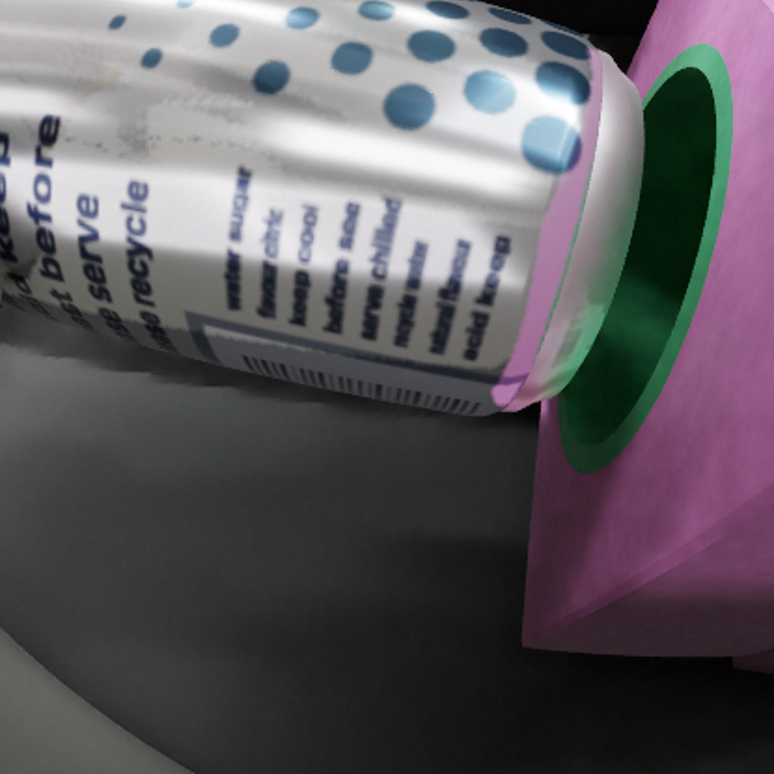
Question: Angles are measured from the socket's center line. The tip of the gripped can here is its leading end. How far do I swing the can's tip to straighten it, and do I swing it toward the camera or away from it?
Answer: 6°, toward the camera
